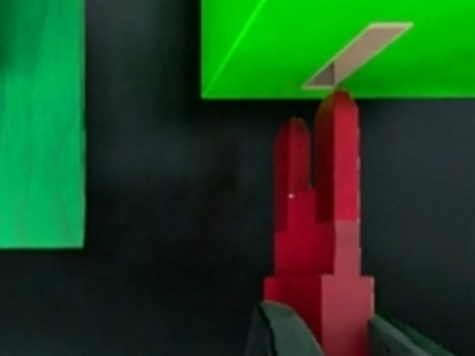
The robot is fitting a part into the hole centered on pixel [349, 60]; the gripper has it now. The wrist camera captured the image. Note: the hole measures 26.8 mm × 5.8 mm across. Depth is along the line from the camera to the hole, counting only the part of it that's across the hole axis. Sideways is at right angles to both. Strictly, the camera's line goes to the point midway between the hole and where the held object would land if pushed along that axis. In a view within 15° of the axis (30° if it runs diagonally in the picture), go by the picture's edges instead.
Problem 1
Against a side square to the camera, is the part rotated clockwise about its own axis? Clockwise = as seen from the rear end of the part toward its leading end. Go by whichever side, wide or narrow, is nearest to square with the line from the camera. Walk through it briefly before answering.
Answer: Across its leading end, its midline runs from (303, 107) to (319, 108)
Square to the camera, that would run from (303, 109) to (321, 107)
So it's rolled about 27° clockwise
Answer: Yes
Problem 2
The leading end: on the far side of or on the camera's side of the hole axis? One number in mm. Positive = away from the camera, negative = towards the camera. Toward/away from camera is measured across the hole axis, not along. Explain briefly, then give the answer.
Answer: Leading end at (311, 108), hole at (349, 60)
Gap along the axis ≈ 3.1 mm
Pushed straight in, it lands at (311, 93)
Its miss has a component of 28.3 px away from the camera
Scale that way ≈ 1.65 px/mm
Offset = 28.3 / 1.65 = 17.2 mm
Answer: 17.2
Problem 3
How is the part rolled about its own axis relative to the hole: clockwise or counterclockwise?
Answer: Clockwise
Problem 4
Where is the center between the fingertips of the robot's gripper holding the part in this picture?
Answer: (311, 341)
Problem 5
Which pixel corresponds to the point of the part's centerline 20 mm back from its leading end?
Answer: (312, 201)
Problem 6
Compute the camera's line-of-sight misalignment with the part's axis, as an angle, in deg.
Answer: 73
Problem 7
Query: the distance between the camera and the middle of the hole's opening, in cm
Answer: 12.0 cm
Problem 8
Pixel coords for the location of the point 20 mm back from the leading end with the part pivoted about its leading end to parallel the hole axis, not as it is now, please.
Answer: (313, 201)
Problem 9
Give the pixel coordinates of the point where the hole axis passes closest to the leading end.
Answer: (349, 77)
